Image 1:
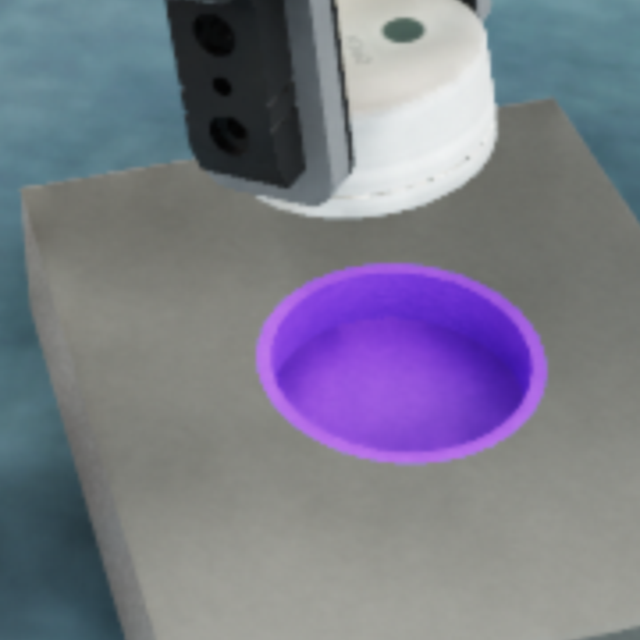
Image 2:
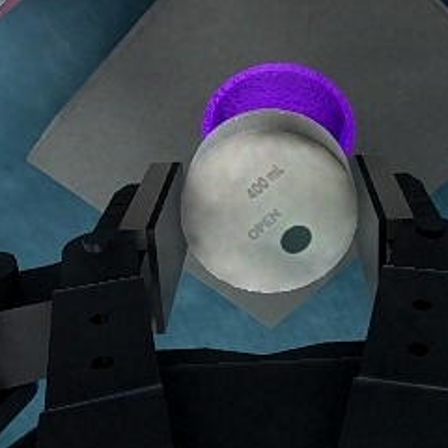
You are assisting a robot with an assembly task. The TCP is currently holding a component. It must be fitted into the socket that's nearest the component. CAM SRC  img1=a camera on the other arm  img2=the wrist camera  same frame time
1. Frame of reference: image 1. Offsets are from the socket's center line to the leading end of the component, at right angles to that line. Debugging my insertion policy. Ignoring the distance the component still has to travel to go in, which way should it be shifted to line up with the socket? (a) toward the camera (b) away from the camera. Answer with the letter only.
a

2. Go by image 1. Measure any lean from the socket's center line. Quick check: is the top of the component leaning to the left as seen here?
Yes.

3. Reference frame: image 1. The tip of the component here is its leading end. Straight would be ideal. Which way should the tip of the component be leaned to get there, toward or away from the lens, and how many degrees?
Away from the lens, 4.5°

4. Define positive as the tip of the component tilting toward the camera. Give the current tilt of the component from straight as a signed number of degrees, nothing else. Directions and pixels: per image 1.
4.5

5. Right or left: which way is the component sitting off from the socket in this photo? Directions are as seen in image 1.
left

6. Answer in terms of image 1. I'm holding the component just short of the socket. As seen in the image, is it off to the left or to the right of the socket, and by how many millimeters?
To the left, 7.8 mm

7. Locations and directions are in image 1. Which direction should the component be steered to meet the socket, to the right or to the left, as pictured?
It should be steered to the right.
